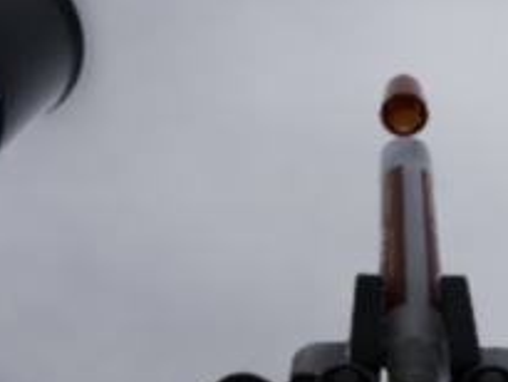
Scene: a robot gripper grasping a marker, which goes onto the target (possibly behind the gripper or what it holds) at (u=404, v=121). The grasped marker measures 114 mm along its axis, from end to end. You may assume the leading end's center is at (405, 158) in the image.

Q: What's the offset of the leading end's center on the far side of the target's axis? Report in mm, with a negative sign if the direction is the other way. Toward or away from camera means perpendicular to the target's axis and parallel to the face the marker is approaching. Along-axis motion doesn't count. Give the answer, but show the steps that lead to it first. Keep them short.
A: Leading end at (405, 158), target at (404, 121)
Gap along the axis ≈ 23.1 mm
Pushed straight on, it lands at (404, 129)
Its miss has a component of 8.0 px away from the camera
Scale that way ≈ 2.47 px/mm
Offset = 8.0 / 2.47 = 3.2 mm
Answer: 3.2

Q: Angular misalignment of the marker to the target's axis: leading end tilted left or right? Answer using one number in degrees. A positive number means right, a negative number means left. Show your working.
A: Leading end at (405, 158)
50 mm back along its center line: (409, 251)
If it were straight, that would be at (407, 240)
The difference has a component of 1.3 px right
At about 3.55 px/mm, that's 1.3 / 3.55 = 0.4 mm
Its tail end leans asin(0.4 / 50) = 0° that way
Answer: 0

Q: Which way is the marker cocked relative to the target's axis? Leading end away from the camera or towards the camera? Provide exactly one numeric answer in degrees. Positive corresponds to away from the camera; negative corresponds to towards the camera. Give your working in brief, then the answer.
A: If it were straight, the marker would be seen about 28° from end-on
It's seen about 32° from end-on
Its tail end leans 32 - 28 = 4° away from the camera, so its leading end points towards the camera
Answer: -4
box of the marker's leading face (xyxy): [379, 136, 431, 179]
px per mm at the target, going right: 2.7
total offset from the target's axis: 3.3 mm
